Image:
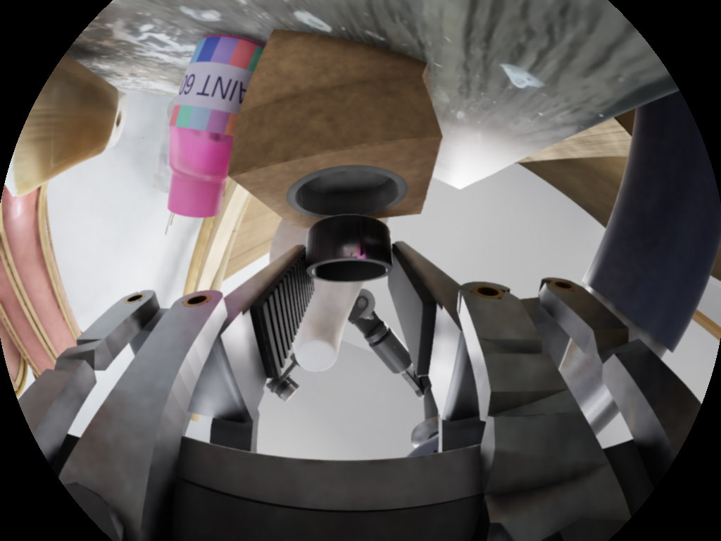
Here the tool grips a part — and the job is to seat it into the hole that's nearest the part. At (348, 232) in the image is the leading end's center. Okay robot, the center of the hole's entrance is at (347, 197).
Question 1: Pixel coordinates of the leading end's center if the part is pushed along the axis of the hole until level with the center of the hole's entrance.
(347, 215)
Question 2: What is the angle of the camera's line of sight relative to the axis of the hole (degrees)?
65 degrees
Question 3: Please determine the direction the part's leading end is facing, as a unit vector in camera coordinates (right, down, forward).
[-0.04, -0.96, 0.28]
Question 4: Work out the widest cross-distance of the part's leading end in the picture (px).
83 px
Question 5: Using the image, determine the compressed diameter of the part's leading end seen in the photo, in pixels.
35 px
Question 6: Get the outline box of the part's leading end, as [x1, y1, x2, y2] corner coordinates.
[307, 212, 389, 248]
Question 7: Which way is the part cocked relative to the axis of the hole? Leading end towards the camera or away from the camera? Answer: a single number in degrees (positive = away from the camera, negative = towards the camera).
8
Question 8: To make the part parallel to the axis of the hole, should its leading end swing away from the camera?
no
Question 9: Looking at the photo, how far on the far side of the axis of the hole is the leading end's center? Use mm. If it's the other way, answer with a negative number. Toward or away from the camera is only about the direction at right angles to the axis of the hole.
18.7
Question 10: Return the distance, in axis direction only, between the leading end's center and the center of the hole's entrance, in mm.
8.0 mm
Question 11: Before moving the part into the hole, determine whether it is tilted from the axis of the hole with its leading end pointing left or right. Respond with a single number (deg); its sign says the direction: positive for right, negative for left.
3
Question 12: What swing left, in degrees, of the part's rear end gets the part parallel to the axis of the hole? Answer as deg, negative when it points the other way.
-3
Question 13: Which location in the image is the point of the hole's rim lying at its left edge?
(296, 202)
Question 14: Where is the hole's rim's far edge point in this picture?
(348, 215)
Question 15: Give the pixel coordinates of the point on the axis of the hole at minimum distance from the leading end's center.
(349, 217)
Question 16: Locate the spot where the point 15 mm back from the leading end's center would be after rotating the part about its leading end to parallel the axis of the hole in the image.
(351, 267)
